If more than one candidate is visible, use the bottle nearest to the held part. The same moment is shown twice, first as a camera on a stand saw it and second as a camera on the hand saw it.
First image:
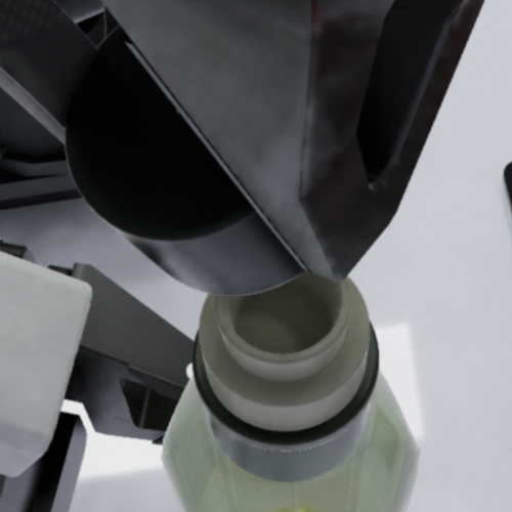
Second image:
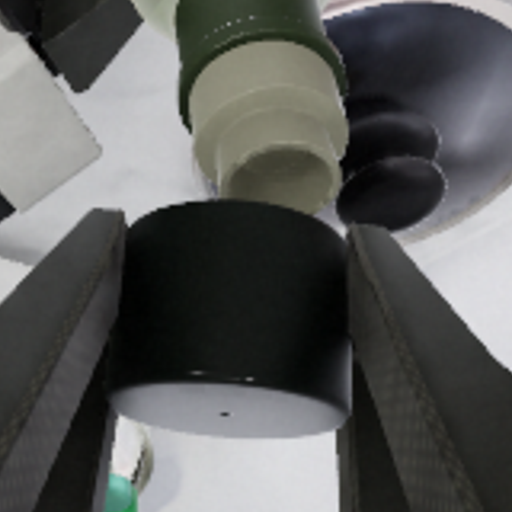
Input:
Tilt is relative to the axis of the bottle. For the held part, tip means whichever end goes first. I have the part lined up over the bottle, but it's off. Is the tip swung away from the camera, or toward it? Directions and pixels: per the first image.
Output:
Away from the camera.
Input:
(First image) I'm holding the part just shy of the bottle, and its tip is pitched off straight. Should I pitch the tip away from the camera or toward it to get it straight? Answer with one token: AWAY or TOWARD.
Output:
TOWARD
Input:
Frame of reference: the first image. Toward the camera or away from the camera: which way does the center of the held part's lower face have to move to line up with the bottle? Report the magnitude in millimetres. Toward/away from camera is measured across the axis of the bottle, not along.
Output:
9 mm toward
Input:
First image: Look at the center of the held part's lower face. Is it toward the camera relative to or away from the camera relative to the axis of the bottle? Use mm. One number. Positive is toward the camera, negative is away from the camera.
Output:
-9
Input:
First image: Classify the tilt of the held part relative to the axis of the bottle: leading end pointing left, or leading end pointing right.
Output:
Right
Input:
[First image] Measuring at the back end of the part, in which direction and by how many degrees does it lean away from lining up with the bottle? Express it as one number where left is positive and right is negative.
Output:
+16.5°
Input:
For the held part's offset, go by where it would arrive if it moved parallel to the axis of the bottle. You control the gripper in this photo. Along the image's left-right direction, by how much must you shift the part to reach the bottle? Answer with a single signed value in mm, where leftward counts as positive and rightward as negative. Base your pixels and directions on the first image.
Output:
-4 mm
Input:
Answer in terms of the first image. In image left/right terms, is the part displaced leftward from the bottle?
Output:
Yes
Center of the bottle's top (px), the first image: (283, 299)
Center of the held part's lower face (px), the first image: (245, 184)
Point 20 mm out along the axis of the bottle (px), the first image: (282, 229)
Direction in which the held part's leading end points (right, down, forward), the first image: [0.35, 0.22, 0.91]
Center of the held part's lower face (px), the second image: (236, 250)
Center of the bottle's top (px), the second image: (281, 187)
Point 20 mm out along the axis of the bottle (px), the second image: (304, 295)
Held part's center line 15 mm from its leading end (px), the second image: (228, 359)
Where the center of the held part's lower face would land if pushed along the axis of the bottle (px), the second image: (222, 168)
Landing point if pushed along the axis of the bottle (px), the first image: (248, 240)
